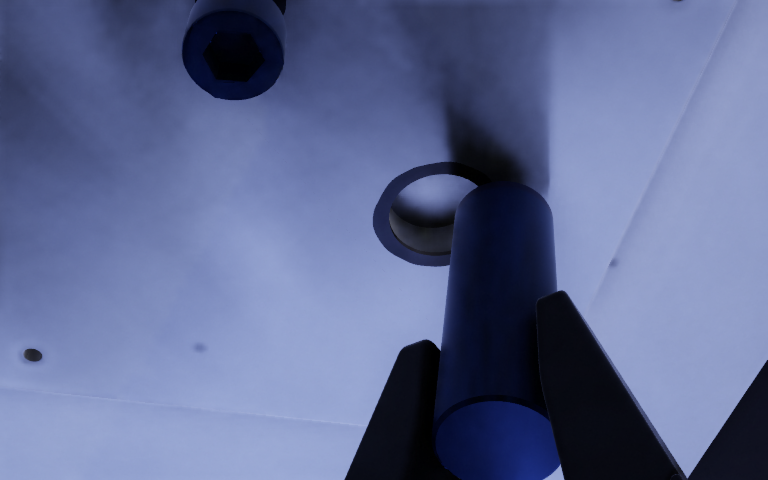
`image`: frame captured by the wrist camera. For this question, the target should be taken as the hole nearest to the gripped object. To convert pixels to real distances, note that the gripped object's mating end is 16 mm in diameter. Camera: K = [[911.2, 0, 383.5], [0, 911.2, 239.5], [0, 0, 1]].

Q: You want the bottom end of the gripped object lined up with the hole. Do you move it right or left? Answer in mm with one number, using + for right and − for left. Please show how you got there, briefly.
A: Leading end at [503, 221], hole at [439, 216]
Gap along the axis ≈ 5.0 mm
Pushed straight in, it lands at [499, 204]
Its miss has a component of 60.5 px right
Scale that way ≈ 5.97 px/mm
Offset = 60.5 / 5.97 = 10.1 mm
So: -10.1

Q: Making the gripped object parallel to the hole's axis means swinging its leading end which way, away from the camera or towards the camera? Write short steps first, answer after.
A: Leading end at [503, 221]
30 mm back along its center line: [499, 341]
If it were straight, that would be at [537, 352]
The difference has a component of 16.0 px towards the camera
At about 5.11 px/mm, that's 16.0 / 5.11 = 3.1 mm
Its rear end leans asin(3.1 / 30) = 6° that way, so its leading end points away from the camera
So: Towards
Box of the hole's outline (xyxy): [389, 174, 489, 255]
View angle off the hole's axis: 37°
